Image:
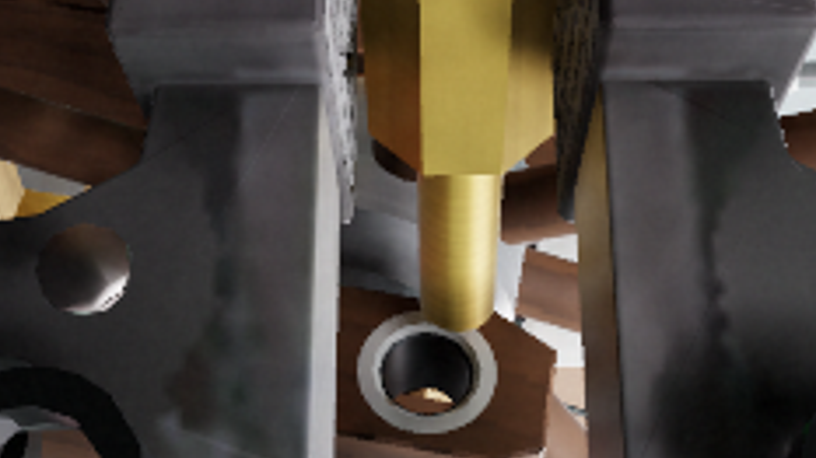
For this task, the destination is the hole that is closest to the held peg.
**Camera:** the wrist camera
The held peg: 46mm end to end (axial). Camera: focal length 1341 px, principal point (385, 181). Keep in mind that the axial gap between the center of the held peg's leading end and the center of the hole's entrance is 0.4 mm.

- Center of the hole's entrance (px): (427, 371)
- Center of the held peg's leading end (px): (457, 307)
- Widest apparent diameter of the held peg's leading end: 75 px
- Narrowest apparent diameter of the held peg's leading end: 63 px
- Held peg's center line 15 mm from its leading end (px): (459, 165)
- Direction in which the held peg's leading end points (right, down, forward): [0.03, 0.62, 0.78]
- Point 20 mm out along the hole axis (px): (431, 185)
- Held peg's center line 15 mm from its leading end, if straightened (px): (465, 169)
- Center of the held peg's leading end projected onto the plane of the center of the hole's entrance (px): (457, 310)

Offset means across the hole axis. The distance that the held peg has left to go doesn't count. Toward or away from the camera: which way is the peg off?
Away from the camera

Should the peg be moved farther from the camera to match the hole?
No

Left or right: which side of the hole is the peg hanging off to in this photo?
right

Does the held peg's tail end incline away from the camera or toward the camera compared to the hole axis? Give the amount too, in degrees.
1.2° away
